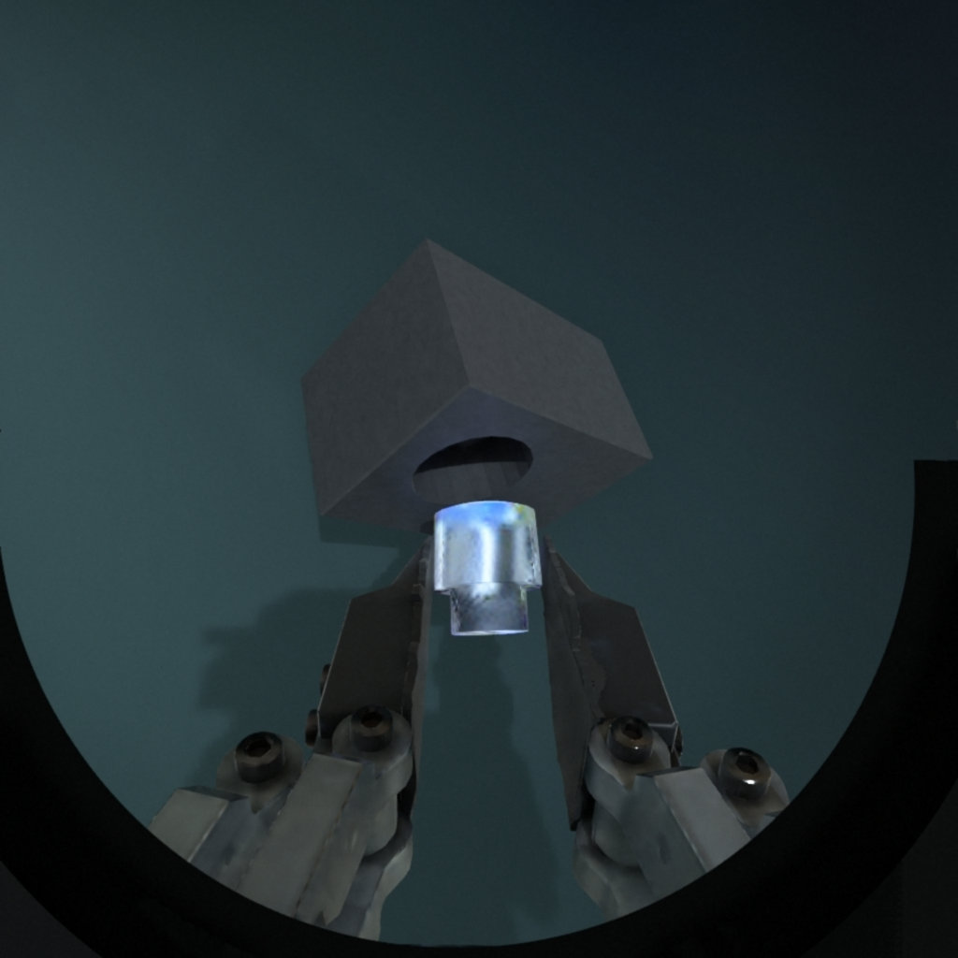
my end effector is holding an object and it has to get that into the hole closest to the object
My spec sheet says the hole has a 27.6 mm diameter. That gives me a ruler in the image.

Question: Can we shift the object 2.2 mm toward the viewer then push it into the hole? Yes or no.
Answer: No. Swing the object's tail end 12° to the right and 12° toward the viewer, pivoting on its leading end. Then make that move, and push it straight in.

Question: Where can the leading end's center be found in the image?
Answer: (484, 510)

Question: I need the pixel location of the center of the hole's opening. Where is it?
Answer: (472, 472)

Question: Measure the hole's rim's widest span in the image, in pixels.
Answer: 124 px

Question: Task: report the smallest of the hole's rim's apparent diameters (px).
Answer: 61 px

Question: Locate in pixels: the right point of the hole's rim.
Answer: (533, 455)

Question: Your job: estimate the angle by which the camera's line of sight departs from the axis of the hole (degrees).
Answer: 61°

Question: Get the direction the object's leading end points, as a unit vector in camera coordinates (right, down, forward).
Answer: [-0.05, -0.96, 0.28]

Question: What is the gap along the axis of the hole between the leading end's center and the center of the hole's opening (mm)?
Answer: 8.6 mm

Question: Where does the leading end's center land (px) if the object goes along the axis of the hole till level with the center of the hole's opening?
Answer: (474, 477)

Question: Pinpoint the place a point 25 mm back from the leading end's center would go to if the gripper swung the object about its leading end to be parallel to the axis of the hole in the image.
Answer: (514, 618)
